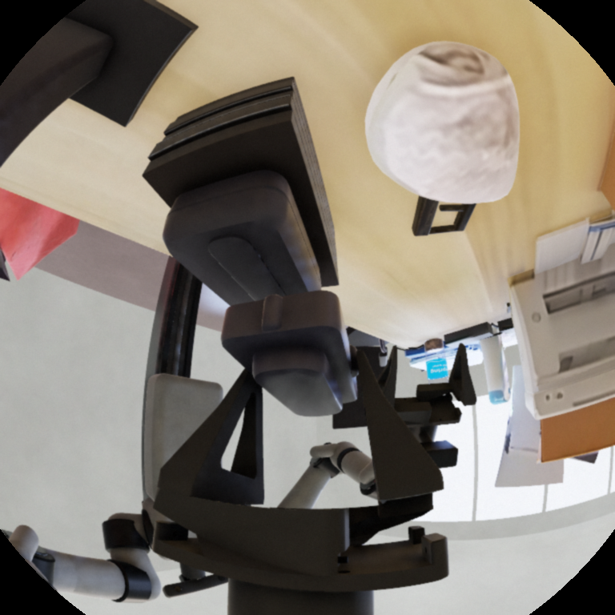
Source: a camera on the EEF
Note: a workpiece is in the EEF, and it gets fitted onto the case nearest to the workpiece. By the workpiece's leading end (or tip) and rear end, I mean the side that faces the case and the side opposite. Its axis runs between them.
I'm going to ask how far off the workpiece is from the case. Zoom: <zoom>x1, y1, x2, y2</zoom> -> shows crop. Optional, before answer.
<zoom>170, 200, 430, 460</zoom>
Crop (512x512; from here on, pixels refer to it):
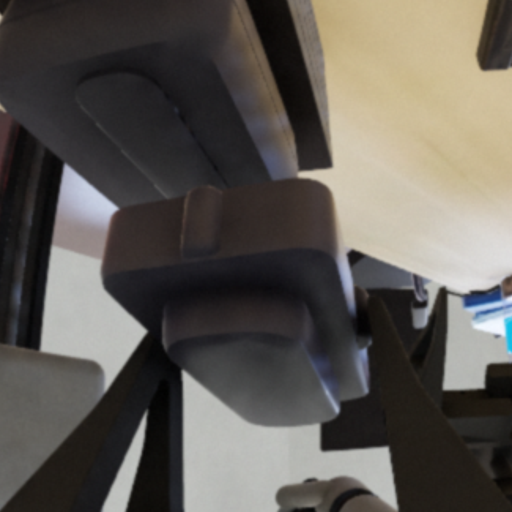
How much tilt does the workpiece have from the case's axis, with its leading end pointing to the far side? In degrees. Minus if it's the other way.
+14
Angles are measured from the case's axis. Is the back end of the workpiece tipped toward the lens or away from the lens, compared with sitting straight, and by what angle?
Toward the lens, 14°
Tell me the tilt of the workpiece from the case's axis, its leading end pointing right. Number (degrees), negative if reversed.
+1
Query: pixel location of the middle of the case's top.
[176, 173]
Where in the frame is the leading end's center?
[266, 305]
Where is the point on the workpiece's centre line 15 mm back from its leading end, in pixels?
[267, 355]
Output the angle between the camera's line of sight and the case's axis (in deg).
63 degrees
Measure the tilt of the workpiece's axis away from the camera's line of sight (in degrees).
64 degrees
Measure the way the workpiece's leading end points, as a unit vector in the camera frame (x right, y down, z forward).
[-0.02, -0.80, 0.60]
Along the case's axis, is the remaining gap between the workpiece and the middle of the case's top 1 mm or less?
No
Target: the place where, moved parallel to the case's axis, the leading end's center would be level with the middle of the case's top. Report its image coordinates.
[265, 172]
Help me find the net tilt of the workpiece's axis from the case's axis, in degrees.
14 degrees
